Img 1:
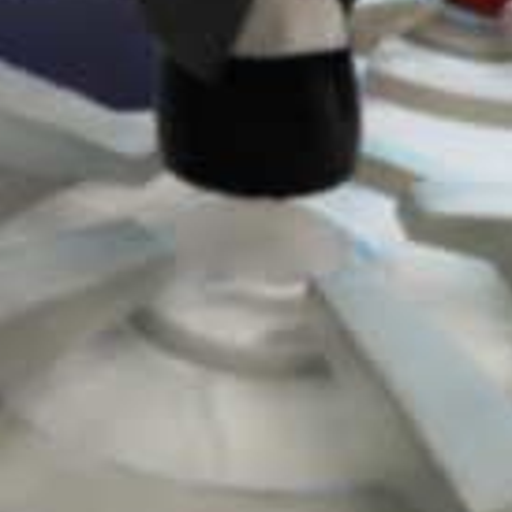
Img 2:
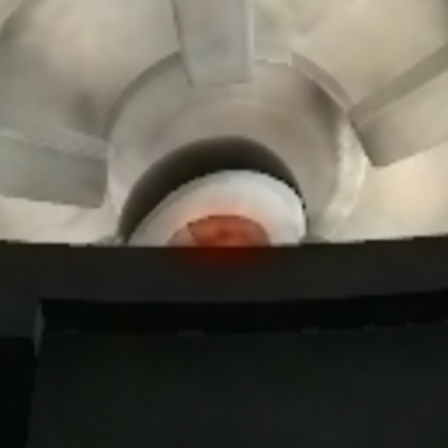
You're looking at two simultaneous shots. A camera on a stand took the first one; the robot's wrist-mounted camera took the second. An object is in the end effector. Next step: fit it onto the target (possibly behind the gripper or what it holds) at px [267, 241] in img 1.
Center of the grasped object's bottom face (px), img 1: x=254, y=163
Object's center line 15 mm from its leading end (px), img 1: x=253, y=65
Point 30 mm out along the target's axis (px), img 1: x=286, y=74
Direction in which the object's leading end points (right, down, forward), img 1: [-0.05, 0.86, 0.50]
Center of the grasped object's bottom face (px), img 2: x=206, y=222
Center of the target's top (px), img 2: x=235, y=182
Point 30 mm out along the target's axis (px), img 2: x=245, y=257
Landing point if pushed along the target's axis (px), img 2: x=203, y=182
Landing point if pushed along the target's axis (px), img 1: x=246, y=254

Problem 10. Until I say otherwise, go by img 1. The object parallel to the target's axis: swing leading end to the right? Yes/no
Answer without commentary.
No

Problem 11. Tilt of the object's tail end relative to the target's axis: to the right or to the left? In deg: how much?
Left, 6°

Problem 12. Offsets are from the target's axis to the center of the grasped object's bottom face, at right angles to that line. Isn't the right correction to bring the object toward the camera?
No

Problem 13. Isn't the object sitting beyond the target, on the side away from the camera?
No

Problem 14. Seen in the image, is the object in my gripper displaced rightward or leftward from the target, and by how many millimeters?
Leftward, 3.3 mm

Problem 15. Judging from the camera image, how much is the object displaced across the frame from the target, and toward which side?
3.3 mm toward the left

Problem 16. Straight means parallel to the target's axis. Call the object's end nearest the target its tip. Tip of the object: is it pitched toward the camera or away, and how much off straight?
Toward, 9°

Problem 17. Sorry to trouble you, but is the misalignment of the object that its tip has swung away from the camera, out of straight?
No
